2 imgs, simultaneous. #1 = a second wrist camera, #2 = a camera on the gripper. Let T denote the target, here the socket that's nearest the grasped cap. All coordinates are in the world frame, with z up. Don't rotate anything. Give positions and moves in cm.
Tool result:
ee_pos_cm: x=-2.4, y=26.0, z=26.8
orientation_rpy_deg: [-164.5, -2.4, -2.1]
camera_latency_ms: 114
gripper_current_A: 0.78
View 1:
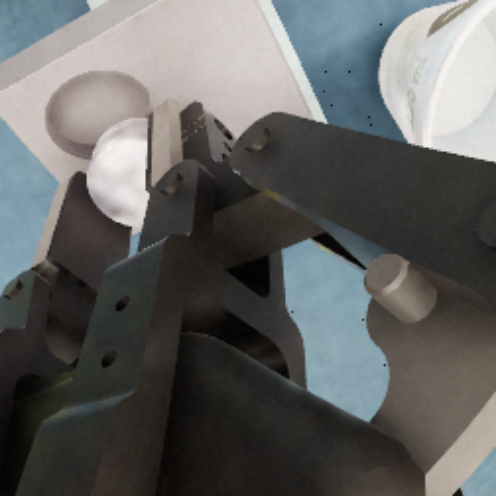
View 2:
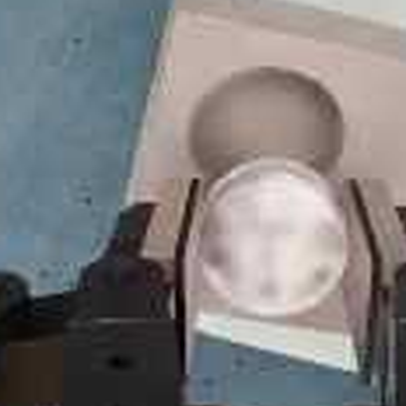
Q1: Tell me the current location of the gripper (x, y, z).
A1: x=-2.4, y=26.0, z=26.8
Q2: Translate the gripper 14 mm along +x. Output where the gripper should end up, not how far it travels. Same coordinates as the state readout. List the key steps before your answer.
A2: Now at x=-2.4, y=26.0, z=26.8
Move by x=1.4, y=0.0, z=0.0
x: -2.4 + 1.4 = -1.0
y: 26.0 + 0.0 = 26.0
z: 26.8 + 0.0 = 26.8
Answer: x=-1.0, y=26.0, z=26.8
